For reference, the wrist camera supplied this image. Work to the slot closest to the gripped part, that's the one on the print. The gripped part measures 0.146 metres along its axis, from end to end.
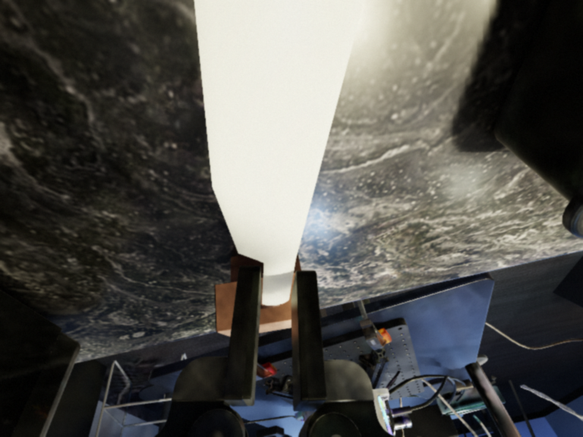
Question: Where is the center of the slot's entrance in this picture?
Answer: [268, 305]
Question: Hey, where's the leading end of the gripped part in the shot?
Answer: [275, 304]
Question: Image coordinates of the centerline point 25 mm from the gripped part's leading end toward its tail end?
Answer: [275, 293]
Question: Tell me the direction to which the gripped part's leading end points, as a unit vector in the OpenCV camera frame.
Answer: [-0.04, 0.44, 0.90]
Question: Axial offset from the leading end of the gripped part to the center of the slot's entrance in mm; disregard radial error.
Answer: Hard to tell when looking along the axis: roughly 7 to 24 mm. A side view would settle it.
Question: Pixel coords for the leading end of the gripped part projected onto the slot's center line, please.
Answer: [266, 300]
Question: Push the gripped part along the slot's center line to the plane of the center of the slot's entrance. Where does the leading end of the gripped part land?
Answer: [277, 308]
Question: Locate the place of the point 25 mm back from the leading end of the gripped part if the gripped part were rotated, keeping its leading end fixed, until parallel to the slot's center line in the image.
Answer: [272, 293]
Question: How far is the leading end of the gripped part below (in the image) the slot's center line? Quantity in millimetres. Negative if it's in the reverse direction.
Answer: 1.5
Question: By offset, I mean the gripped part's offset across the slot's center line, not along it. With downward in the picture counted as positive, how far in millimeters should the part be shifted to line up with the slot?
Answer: -1.5 mm
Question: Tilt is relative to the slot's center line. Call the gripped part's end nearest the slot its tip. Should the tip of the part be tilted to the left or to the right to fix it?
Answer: The tip should be tilted to the right.
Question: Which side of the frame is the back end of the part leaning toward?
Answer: Right
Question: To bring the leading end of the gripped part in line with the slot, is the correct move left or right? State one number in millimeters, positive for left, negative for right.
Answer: 4.9
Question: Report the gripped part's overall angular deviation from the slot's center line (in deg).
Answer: 3
